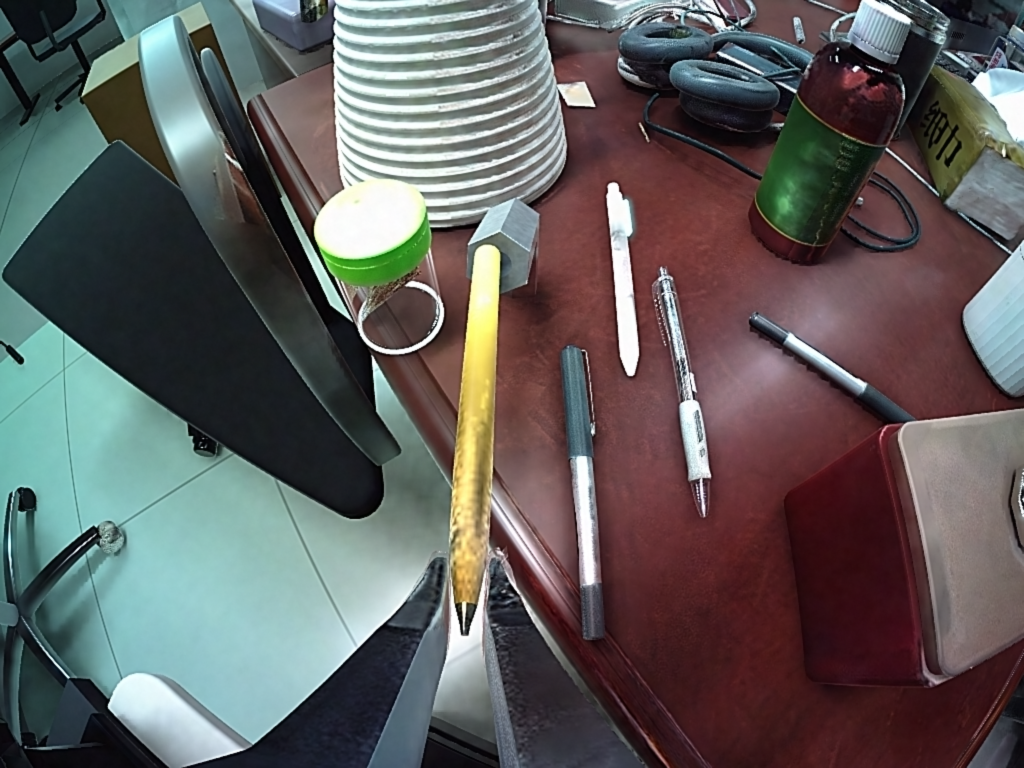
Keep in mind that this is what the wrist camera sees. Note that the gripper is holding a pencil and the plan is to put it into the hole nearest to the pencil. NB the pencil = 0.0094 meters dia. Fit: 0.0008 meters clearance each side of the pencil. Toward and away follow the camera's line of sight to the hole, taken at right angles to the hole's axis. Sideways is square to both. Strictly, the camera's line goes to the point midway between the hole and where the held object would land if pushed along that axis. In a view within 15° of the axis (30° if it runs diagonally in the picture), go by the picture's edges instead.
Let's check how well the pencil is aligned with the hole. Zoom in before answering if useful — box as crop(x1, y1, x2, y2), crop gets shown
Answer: crop(410, 200, 550, 340)
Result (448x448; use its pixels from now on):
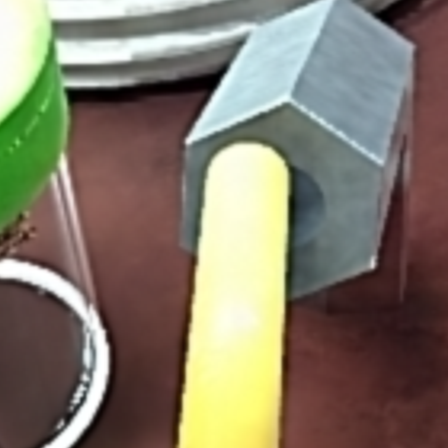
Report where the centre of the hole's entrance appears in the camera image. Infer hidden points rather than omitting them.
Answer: (279, 206)
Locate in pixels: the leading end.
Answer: (248, 178)
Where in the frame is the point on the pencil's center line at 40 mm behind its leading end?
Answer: (231, 402)
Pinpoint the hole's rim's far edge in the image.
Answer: (263, 244)
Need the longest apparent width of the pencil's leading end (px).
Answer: 81 px
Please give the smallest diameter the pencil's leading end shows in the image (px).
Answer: 67 px
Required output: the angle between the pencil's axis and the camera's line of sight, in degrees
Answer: 33 degrees
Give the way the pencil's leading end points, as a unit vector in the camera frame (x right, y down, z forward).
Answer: [0.00, -0.74, 0.68]
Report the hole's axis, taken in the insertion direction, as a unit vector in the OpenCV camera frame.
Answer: [0.12, -0.57, 0.81]
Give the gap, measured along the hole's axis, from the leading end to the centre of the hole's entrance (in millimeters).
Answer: 3 mm
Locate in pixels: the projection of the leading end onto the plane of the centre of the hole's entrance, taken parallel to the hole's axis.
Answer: (252, 169)
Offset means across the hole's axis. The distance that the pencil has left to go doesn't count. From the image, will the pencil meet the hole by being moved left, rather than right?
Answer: No
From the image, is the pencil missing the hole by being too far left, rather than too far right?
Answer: Yes
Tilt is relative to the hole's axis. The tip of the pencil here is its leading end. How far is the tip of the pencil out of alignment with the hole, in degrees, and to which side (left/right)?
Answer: 11 degrees, left
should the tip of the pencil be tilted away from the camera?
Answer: yes
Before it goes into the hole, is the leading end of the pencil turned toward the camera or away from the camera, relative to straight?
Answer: toward
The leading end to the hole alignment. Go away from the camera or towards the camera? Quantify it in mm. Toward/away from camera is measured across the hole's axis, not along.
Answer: Away, 3 mm
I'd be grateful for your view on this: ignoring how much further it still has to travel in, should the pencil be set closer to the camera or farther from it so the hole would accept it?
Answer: farther
